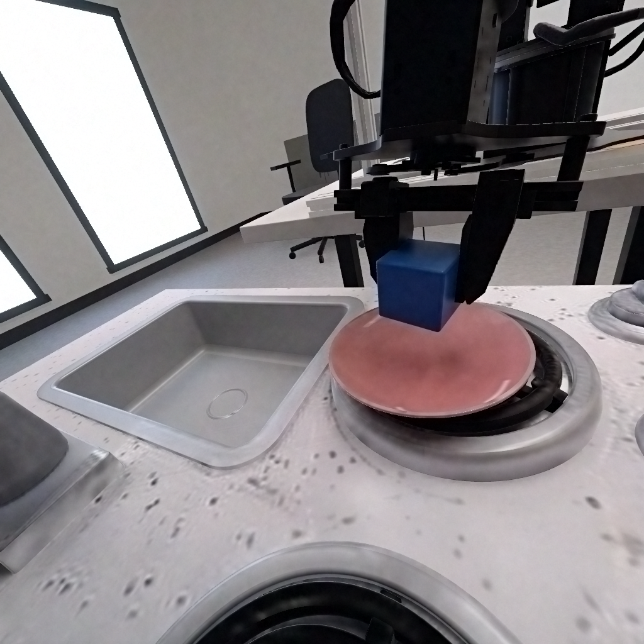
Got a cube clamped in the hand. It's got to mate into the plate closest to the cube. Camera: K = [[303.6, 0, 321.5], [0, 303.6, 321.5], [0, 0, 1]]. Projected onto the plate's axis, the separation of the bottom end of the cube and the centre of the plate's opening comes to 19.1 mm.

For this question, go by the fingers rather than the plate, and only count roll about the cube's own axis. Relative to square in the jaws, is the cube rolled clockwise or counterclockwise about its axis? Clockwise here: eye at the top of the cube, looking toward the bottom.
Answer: Clockwise
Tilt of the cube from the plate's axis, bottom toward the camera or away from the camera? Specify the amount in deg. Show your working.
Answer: Bottom at [420, 309]
20 mm back along its center line: [421, 272]
If it were straight, that would be at [417, 271]
The difference has a component of 1.1 px toward the camera
At about 0.86 px/mm, that's 1.1 / 0.86 = 1.3 mm
Its top leans asin(1.3 / 20) = 4° that way, so its bottom points away from the camera
Answer: Away, 4°
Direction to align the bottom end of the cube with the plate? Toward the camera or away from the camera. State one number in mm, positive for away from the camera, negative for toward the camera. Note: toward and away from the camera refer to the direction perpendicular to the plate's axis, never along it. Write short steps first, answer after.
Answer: Bottom at [420, 309], plate at [420, 342]
Gap along the axis ≈ 19.1 mm
Pushed straight in, it lands at [422, 340]
Its miss has a component of 1.0 px away from the camera
Scale that way ≈ 1.12 px/mm
Offset = 1.0 / 1.12 = 0.9 mm
Answer: -0.9
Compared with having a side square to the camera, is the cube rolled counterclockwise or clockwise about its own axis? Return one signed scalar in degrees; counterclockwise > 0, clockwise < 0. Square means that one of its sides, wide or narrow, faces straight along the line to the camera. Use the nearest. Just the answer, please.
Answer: -24
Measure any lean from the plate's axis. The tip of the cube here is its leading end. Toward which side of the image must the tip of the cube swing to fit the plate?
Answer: Right
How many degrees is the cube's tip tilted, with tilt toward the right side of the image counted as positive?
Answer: -5°
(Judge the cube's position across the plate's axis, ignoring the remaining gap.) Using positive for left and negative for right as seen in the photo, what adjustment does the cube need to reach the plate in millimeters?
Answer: +1.0 mm
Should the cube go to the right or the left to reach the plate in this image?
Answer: The left
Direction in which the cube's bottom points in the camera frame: [0.15, 0.82, 0.56]
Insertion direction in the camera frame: [0.22, 0.85, 0.48]
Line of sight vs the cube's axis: 57°
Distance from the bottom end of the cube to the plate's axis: 1.4 mm
